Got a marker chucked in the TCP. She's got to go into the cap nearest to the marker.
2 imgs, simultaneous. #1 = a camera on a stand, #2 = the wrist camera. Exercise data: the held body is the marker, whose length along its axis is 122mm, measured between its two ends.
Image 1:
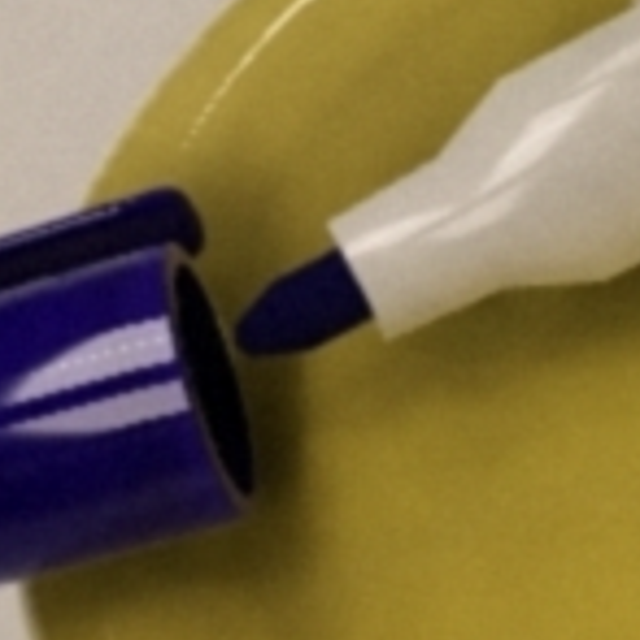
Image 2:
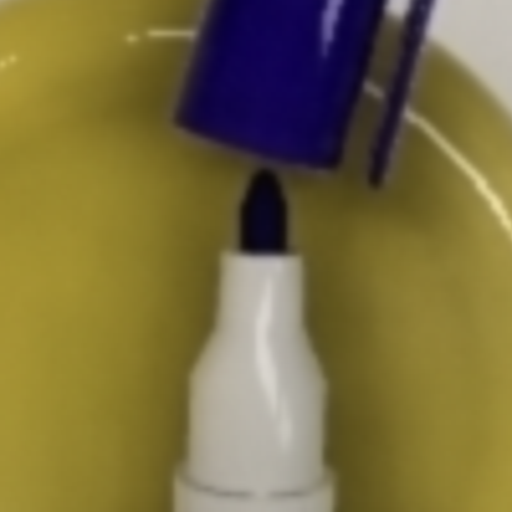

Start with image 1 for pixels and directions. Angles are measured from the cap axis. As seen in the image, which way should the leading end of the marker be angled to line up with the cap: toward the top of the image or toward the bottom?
top
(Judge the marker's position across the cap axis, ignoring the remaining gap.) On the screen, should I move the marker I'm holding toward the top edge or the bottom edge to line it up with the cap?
bottom
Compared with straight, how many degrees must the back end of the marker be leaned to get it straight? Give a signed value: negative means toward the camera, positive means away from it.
-9°
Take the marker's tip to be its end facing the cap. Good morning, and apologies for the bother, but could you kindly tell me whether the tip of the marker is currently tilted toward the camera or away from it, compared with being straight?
Toward
